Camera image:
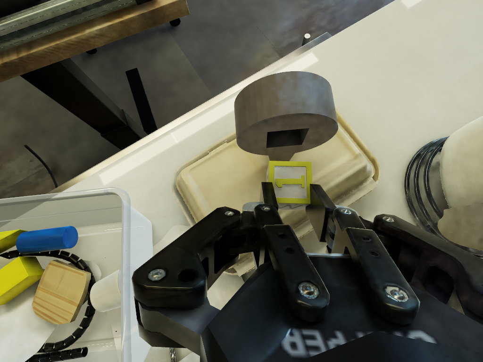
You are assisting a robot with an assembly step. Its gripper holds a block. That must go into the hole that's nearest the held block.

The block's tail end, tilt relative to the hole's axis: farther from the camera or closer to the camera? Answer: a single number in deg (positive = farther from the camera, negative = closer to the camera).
-1.8
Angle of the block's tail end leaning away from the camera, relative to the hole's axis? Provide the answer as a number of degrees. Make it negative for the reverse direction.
-1.8
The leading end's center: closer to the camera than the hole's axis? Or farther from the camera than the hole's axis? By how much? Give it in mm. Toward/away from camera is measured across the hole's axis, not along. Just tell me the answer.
Closer, 13.3 mm
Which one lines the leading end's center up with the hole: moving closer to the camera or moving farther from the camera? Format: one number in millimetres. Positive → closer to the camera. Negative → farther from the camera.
-13.3
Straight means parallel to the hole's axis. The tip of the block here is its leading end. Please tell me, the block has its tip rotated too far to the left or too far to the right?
Too far to the right.
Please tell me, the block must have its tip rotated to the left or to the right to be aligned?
To the left.
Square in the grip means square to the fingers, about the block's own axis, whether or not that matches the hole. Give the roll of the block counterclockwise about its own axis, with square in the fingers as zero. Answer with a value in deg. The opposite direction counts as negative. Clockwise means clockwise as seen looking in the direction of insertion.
3.2
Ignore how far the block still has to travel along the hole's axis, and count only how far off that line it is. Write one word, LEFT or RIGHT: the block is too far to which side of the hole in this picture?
LEFT
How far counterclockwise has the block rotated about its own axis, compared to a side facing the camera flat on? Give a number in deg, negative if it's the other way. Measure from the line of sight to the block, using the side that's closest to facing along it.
-7.9
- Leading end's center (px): [287, 167]
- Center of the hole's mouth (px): [285, 138]
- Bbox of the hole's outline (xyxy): [266, 128, 309, 148]
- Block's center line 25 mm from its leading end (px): [287, 201]
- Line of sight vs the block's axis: 72.6°
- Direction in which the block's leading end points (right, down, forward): [0.04, -0.97, 0.25]
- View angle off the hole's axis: 67.8°
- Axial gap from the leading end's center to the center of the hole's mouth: 28.5 mm
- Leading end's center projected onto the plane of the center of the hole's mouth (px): [282, 132]
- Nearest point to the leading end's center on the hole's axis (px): [290, 172]
